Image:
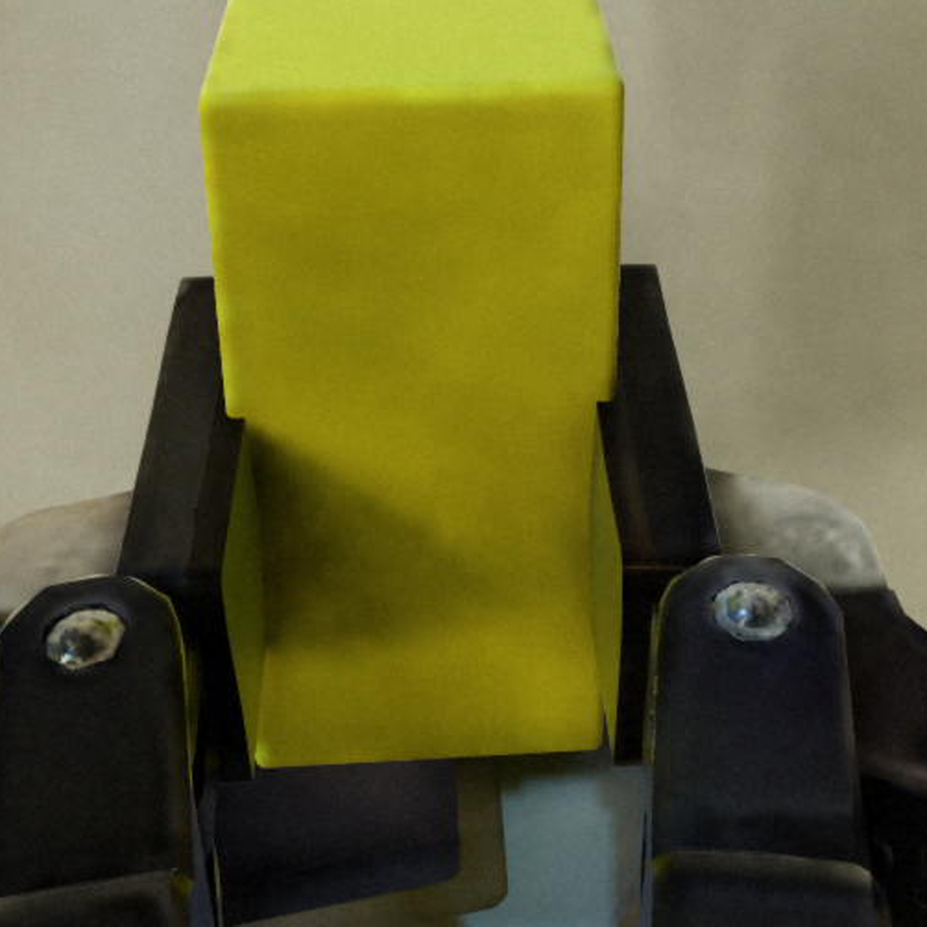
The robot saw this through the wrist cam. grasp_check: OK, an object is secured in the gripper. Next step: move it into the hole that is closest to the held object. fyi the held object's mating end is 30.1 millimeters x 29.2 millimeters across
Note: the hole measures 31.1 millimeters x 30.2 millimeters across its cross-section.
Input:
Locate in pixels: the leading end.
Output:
[428, 650]

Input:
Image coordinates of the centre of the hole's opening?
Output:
[287, 784]

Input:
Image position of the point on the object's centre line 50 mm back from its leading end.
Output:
[410, 147]

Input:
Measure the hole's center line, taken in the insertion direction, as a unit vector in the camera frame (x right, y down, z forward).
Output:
[0.20, 0.89, 0.41]

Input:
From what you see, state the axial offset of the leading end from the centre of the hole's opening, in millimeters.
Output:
5.5 mm

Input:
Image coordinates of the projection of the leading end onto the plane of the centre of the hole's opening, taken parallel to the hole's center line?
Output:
[441, 697]

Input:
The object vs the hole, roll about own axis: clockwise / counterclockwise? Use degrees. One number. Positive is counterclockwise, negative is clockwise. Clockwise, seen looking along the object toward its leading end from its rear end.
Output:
-0.8

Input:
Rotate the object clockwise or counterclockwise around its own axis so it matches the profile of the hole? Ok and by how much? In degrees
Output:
Counterclockwise, 0.8°

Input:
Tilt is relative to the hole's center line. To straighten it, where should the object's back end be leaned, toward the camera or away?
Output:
It should be leaned away from the camera.

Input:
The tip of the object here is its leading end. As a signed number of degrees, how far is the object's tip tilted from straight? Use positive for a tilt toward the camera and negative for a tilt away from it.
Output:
-3.9°

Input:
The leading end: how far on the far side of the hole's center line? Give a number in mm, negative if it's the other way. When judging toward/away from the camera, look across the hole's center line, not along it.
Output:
4.5

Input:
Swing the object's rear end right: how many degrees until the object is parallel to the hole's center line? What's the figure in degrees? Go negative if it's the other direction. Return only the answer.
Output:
-10.0

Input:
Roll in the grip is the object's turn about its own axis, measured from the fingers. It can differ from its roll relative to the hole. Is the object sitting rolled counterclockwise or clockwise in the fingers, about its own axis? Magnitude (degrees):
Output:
Counterclockwise, 1.0°

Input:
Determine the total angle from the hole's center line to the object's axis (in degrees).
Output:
10.7°
